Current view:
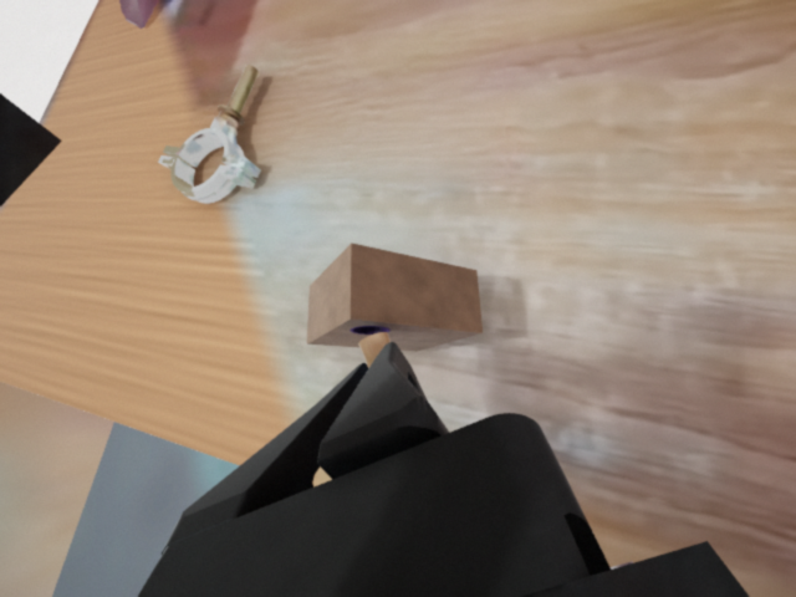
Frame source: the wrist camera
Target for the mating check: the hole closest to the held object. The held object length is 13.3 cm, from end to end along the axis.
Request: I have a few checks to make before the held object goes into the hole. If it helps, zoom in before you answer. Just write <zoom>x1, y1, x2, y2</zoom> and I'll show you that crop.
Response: <zoom>270, 270, 400, 400</zoom>
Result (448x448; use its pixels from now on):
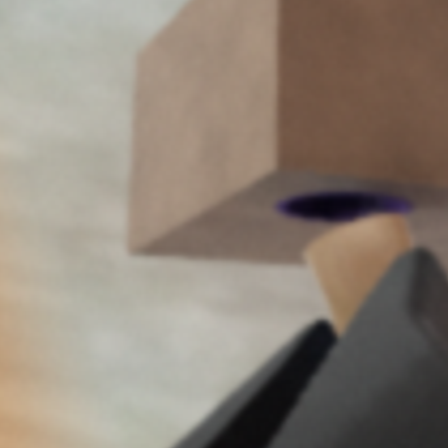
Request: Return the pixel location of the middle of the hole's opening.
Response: [344, 207]
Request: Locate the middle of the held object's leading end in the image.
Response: [354, 235]
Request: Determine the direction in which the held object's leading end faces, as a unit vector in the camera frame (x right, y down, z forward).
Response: [-0.36, -0.88, 0.32]
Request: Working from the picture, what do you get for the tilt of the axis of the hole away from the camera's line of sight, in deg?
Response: 77.5°
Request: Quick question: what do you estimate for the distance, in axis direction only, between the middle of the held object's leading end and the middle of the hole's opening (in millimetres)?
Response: 4.9 mm
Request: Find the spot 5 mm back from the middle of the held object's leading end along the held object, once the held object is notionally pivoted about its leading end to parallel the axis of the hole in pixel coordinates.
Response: [355, 279]
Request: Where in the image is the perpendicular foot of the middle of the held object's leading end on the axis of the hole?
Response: [344, 248]
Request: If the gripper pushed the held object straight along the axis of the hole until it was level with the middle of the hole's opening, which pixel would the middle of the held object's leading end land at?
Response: [354, 192]
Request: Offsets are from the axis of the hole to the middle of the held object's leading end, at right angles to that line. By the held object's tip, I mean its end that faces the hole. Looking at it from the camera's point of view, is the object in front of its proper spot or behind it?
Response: front
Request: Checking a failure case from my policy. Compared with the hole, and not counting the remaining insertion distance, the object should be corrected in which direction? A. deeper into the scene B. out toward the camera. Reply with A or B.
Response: A
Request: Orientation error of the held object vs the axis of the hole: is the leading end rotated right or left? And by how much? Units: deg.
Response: left, 19.4°
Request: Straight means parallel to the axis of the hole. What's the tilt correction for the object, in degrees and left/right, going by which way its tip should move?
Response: 19.4° right
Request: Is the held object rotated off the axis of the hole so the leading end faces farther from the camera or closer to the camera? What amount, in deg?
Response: farther, 3.8°
